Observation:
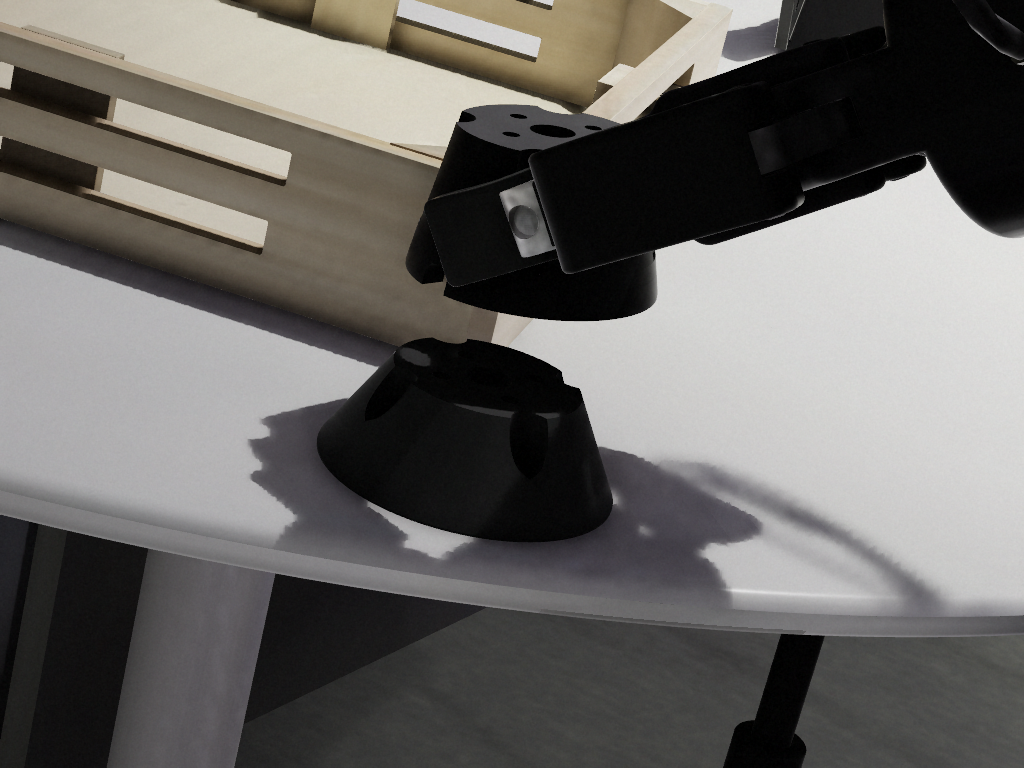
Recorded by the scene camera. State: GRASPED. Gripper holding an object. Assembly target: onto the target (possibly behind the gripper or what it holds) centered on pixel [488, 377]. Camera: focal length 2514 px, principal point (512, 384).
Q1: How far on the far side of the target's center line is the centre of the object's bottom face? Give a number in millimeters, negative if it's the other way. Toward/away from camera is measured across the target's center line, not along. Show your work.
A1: Leading end at (531, 277), target at (488, 377)
Gap along the axis ≈ 20.8 mm
Pushed straight on, it lands at (512, 354)
Its miss has a component of 28.0 px farther from the camera
Scale that way ≈ 1.45 px/mm
Offset = 28.0 / 1.45 = 19.3 mm
=> 19.3

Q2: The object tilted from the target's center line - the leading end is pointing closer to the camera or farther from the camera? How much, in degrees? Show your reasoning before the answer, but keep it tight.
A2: Leading end at (531, 277)
30 mm back along its center line: (548, 160)
If it were straight, that would be at (559, 163)
The difference has a component of 0.7 px farther from the camera
At about 1.15 px/mm, that's 0.7 / 1.15 = 0.6 mm
Its tail end leans asin(0.6 / 30) = 1° that way, so its leading end points closer to the camera
=> 1° closer

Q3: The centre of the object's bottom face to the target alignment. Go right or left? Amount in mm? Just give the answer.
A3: 4.4 mm left

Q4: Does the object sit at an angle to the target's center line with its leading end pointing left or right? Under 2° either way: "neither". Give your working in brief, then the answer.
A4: Leading end at (531, 277)
30 mm back along its center line: (548, 160)
If it were straight, that would be at (559, 163)
The difference has a component of 11.8 px left
At about 4.13 px/mm, that's 11.8 / 4.13 = 2.9 mm
Its tail end leans asin(2.9 / 30) = 6° that way, so its leading end points right
=> right

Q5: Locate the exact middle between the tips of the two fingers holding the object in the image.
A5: (492, 222)

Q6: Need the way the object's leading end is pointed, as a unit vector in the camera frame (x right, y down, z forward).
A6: [-0.13, 0.93, 0.34]
